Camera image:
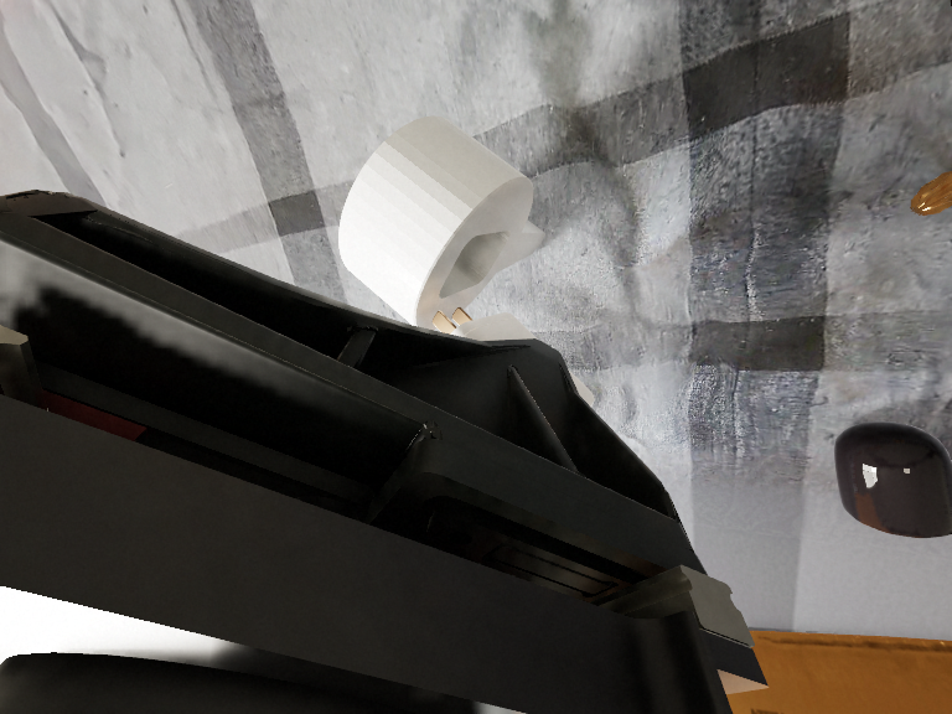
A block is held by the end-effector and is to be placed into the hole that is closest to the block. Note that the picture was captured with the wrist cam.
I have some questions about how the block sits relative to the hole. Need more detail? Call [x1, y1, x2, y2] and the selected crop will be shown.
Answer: [330, 210, 580, 460]
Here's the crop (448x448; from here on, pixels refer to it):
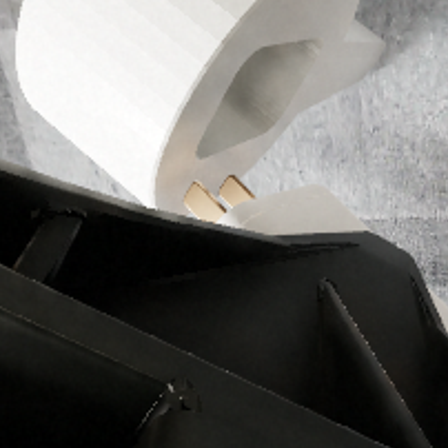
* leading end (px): (207, 186)
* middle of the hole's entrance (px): (263, 96)
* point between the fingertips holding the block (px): (313, 279)
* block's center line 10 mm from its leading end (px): (237, 217)
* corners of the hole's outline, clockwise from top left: (249, 48), (330, 36), (273, 130), (186, 165)
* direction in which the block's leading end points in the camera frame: [-0.66, -0.71, 0.25]
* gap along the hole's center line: 5 mm
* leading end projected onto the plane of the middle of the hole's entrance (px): (191, 172)

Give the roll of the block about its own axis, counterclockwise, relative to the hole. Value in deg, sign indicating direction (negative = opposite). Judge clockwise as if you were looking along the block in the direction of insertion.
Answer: -2

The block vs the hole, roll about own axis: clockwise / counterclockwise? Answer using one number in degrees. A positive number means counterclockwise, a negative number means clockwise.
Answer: -2

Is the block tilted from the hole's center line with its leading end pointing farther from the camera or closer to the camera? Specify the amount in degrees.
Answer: 7° farther

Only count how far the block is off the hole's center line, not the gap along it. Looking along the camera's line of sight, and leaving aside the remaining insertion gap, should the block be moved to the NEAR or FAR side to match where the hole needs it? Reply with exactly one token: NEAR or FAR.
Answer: FAR

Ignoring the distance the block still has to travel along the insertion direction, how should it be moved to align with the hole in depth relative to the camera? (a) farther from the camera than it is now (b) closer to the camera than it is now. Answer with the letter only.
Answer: a

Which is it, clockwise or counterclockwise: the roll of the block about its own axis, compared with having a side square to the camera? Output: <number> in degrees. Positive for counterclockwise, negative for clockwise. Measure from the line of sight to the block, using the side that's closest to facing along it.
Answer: +32
